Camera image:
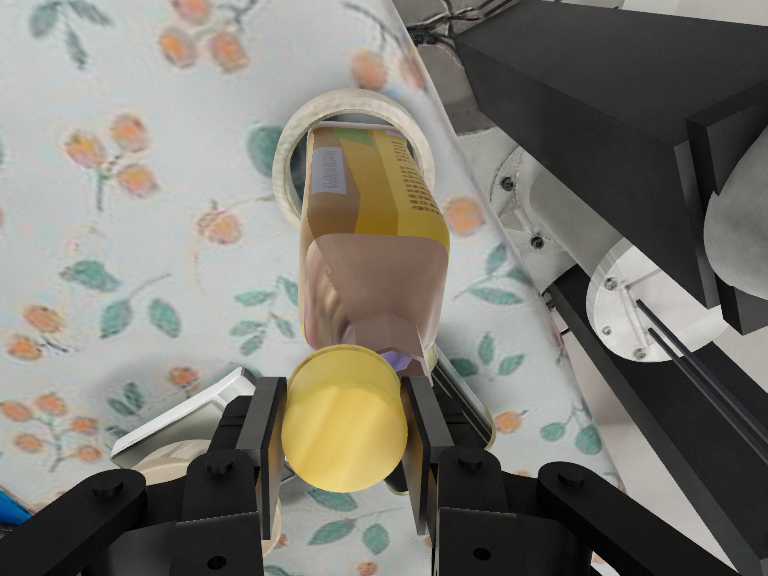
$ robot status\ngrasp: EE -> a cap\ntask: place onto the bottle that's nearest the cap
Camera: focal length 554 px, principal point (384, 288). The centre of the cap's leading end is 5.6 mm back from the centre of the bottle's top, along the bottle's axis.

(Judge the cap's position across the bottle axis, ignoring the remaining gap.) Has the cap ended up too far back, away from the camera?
No

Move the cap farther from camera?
Yes

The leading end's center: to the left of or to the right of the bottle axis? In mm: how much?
12.9 mm left

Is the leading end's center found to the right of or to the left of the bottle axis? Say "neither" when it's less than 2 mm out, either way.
left

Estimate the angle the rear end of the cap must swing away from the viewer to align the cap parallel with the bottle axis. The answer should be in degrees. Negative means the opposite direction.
15

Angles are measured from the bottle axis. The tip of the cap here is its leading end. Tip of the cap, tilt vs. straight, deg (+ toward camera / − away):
-15°
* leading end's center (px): (343, 399)
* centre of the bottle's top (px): (388, 384)
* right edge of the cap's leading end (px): (402, 392)
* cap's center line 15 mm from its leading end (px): (344, 425)
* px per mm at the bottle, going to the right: 3.5
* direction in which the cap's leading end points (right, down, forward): [-0.08, -0.24, 0.97]
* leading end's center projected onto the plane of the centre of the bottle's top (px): (343, 386)
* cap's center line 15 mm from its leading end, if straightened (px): (345, 438)
